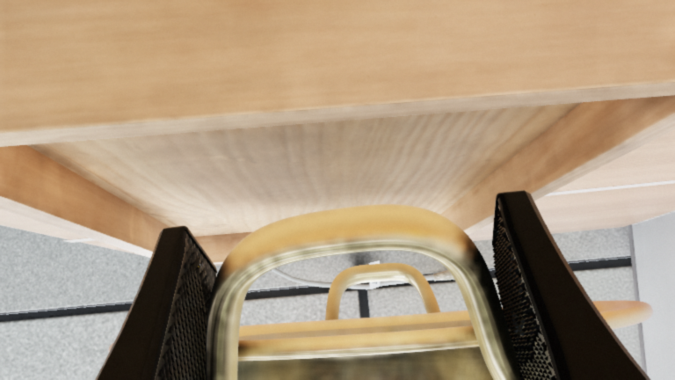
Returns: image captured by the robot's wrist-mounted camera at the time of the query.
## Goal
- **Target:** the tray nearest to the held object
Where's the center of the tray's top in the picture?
(316, 223)
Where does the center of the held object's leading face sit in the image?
(367, 248)
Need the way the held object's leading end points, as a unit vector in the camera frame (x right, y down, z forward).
[-0.08, -0.98, 0.18]
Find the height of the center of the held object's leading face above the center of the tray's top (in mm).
11.9 mm
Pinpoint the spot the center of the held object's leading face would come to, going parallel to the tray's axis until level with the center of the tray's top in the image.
(364, 214)
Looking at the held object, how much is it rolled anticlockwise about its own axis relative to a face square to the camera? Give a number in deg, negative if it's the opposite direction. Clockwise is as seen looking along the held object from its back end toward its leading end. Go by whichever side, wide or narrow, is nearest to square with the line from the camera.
2
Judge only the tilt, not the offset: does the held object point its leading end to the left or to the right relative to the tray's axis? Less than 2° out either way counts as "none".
none
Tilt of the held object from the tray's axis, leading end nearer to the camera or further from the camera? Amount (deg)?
Nearer, 1°
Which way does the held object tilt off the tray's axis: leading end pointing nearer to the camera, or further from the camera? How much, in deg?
Nearer, 1°
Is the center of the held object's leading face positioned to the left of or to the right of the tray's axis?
Right
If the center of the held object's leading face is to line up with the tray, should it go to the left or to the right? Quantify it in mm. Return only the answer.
Left, 17.3 mm
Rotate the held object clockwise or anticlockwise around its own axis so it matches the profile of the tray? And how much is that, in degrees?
Clockwise, 7°
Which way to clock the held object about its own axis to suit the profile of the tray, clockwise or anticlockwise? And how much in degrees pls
Clockwise, 7°
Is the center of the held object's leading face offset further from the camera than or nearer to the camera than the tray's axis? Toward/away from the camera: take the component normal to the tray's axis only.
Nearer
